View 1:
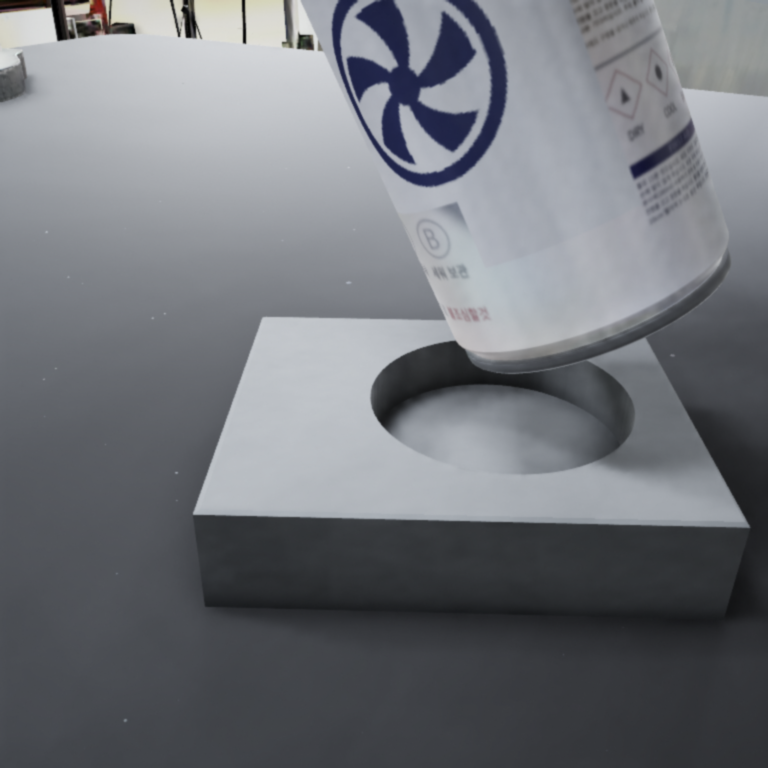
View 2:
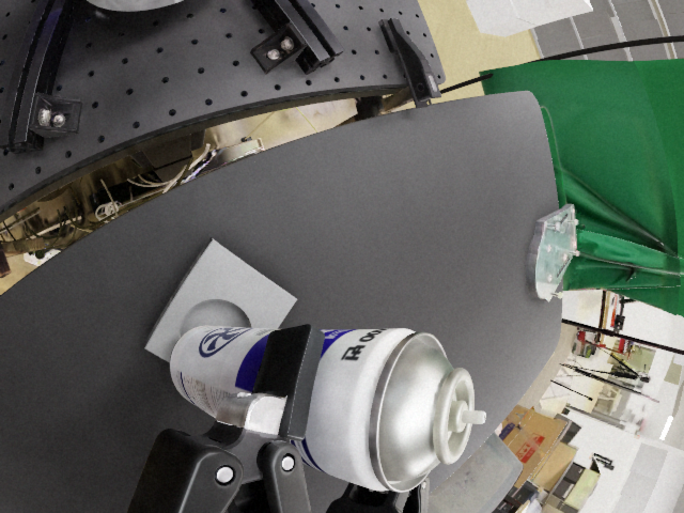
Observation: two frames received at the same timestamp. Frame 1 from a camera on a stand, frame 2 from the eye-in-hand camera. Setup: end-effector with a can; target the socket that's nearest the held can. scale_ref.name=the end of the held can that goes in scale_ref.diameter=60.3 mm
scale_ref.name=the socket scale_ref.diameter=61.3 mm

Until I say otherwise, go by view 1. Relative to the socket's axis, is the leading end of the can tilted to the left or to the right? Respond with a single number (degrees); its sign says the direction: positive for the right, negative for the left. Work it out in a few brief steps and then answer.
Leading end at [592, 305]
50 mm back along its center line: [505, 84]
If it were straight, that would be at [628, 62]
The difference has a component of 119.9 px to the left
At about 5.26 px/mm, that's 119.9 / 5.26 = 22.8 mm
Its back end leans asin(22.8 / 50) = 27° that way, so its leading end points to the right
Answer: 27
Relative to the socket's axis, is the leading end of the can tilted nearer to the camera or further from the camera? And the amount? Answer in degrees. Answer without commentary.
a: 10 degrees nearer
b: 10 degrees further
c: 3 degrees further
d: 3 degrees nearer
d
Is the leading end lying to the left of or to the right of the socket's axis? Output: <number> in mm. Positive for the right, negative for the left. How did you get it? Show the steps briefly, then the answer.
Leading end at [592, 305], socket at [500, 397]
Gap along the axis ≈ 24.8 mm
Pushed straight in, it lands at [578, 403]
Its miss has a component of 77.8 px to the right
Scale that way ≈ 4.35 px/mm
Offset = 77.8 / 4.35 = 17.9 mm
Answer: 17.9
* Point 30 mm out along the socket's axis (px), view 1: [511, 278]
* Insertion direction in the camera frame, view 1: [-0.01, 0.87, 0.50]
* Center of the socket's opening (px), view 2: [216, 335]
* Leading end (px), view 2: [205, 365]
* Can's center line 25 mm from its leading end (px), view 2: [220, 370]
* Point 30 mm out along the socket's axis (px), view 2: [220, 351]
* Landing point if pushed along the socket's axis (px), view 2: [203, 351]
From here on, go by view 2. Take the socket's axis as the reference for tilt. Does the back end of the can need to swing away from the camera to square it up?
Yes
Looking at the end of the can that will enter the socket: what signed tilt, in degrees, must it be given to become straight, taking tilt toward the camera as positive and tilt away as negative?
15°
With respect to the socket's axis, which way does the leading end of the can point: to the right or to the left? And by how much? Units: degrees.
23 degrees left
